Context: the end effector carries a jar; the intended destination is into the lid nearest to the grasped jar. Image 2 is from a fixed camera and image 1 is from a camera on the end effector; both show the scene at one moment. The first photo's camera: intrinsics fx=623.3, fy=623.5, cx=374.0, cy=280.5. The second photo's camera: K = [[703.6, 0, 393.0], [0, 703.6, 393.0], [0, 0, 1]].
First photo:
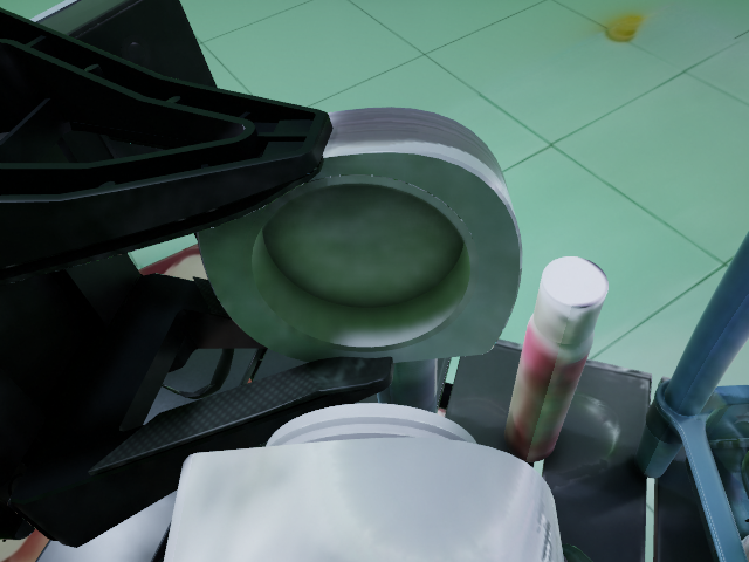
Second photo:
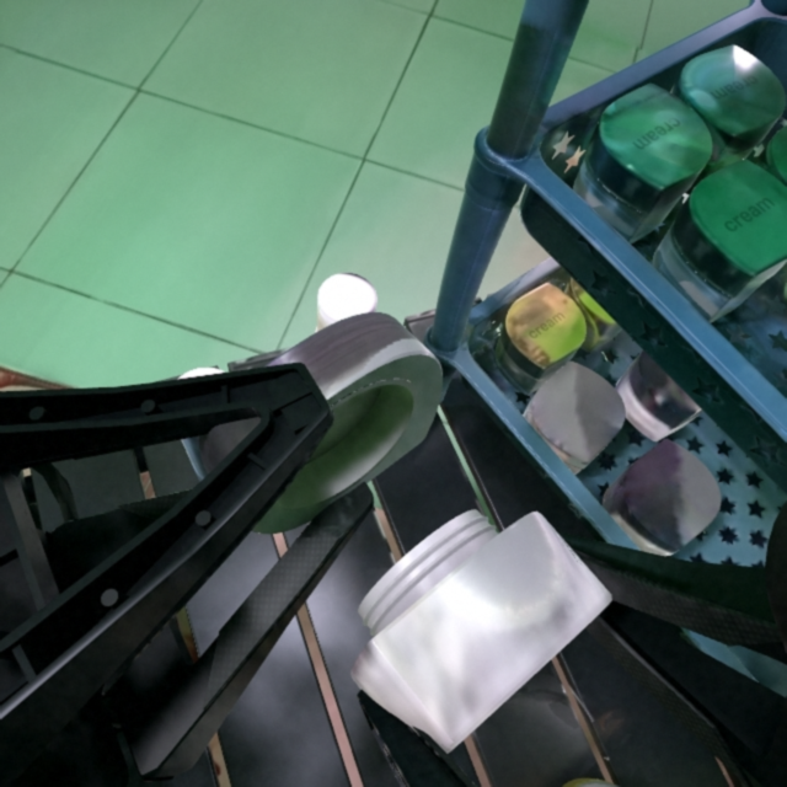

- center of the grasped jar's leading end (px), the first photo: (372, 462)
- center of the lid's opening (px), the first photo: (360, 275)
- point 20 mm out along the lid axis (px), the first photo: (354, 364)
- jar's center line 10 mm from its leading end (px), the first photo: (371, 522)
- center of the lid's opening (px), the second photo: (346, 449)
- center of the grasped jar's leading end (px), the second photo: (419, 562)
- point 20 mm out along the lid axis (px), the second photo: (403, 516)
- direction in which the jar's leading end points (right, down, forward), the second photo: [-0.62, -0.69, 0.36]
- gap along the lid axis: 25 mm
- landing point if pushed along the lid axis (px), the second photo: (355, 483)
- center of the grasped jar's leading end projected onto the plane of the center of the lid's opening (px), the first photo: (376, 348)

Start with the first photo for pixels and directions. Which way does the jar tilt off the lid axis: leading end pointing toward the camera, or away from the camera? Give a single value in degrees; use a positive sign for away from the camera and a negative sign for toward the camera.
-3.1

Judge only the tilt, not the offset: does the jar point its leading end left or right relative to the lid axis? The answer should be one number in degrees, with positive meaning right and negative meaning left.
-1.3

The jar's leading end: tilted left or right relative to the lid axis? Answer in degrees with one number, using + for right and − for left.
-1.3

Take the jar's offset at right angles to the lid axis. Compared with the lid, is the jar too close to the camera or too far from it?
Too far

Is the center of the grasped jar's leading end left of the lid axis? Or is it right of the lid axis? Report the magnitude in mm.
right, 4 mm

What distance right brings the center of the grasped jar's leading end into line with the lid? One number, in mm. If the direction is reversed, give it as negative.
-4
